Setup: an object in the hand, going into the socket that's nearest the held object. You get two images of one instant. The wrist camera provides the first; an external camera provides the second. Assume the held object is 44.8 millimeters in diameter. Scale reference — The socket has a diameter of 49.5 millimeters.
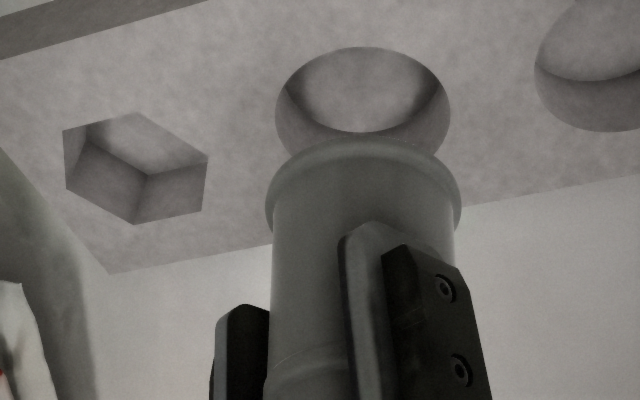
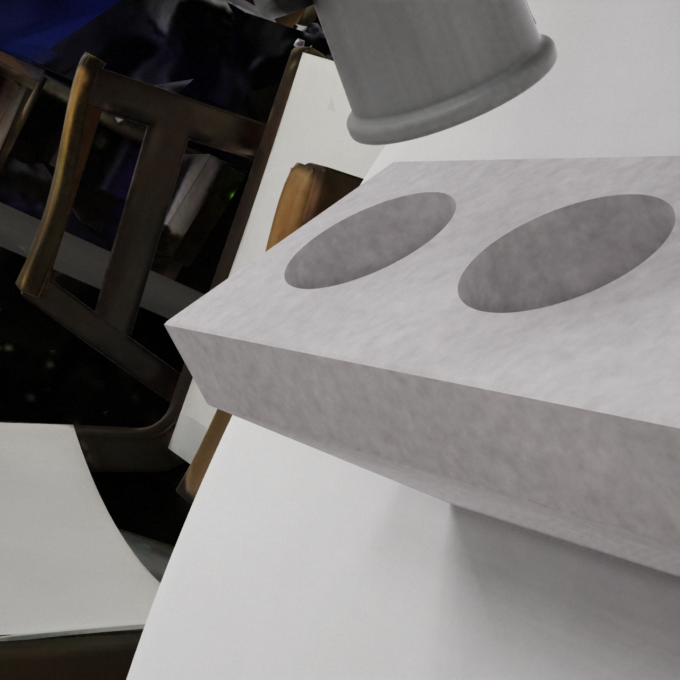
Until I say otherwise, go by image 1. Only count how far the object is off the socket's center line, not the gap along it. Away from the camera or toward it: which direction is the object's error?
Toward the camera.
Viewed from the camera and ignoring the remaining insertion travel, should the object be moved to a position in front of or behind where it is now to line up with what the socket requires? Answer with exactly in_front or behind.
behind
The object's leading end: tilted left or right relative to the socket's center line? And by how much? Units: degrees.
0 degrees
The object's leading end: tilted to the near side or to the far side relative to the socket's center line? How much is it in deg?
Near side, 1 degree
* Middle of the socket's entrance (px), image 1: x=362, y=121
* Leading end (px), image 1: x=362, y=204
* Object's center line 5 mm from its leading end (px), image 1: x=362, y=220
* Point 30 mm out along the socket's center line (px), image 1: x=362, y=196
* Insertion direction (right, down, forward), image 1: [0.03, -0.72, 0.70]
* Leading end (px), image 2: x=454, y=97
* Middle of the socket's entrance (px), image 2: x=563, y=250
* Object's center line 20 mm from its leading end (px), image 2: x=418, y=6
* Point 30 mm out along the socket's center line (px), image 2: x=514, y=128
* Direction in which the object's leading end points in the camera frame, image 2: [0.39, 0.83, 0.39]
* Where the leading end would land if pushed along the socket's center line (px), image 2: x=526, y=273
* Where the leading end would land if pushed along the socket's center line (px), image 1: x=361, y=92
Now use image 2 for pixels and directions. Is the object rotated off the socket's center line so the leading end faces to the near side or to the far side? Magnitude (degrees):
0 degrees
